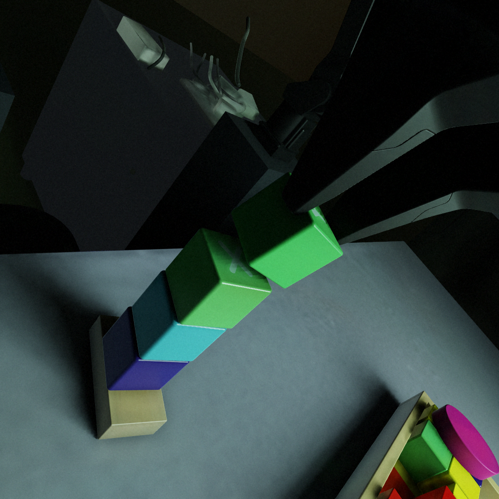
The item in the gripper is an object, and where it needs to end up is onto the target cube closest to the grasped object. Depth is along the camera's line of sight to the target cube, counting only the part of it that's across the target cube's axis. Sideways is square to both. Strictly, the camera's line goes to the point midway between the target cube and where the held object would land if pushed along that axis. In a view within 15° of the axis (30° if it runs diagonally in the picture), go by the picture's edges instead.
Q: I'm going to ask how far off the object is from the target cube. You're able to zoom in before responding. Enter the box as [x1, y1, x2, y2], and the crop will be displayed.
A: [160, 120, 340, 300]
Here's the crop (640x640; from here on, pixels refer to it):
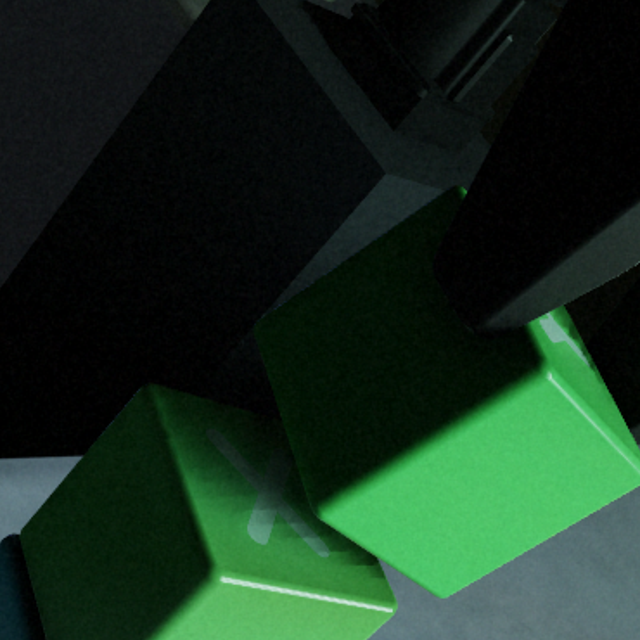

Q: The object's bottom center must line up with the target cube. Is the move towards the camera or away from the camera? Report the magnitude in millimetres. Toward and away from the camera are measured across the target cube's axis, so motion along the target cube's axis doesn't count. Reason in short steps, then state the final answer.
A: Bottom at (345, 465), target cube at (275, 494)
Gap along the axis ≈ 6.0 mm
Pushed straight on, it lands at (314, 496)
Its miss has a component of 25.5 px away from the camera
Scale that way ≈ 4.22 px/mm
Offset = 25.5 / 4.22 = 6.0 mm
So: towards, 6.0 mm

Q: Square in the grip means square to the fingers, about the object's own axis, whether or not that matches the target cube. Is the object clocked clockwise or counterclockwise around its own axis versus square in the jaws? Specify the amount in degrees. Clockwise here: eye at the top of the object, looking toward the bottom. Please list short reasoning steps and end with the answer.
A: Across its bottom, its midline runs from (314, 375) to (381, 565)
Square in the fingers, that would run from (310, 372) to (384, 567)
So it's rolled about 3° clockwise
So: clockwise, 3 degrees

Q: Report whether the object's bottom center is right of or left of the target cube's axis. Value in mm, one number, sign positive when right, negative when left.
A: +3.5

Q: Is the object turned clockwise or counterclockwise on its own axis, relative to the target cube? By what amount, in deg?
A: clockwise, 3 degrees

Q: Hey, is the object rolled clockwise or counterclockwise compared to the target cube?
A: clockwise

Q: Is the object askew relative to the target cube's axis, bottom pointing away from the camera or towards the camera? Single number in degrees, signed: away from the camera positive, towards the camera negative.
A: -10

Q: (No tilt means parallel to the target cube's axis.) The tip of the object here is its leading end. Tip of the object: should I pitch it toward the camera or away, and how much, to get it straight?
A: Away, 10°

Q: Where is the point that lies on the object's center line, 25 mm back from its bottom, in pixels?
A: (525, 351)

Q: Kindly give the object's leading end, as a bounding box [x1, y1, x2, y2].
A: [246, 320, 443, 606]

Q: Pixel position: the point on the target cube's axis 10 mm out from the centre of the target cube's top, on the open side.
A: (328, 439)

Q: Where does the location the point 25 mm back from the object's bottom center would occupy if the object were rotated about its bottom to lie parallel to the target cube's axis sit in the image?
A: (487, 320)

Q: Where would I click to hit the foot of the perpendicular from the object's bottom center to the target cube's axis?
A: (307, 461)
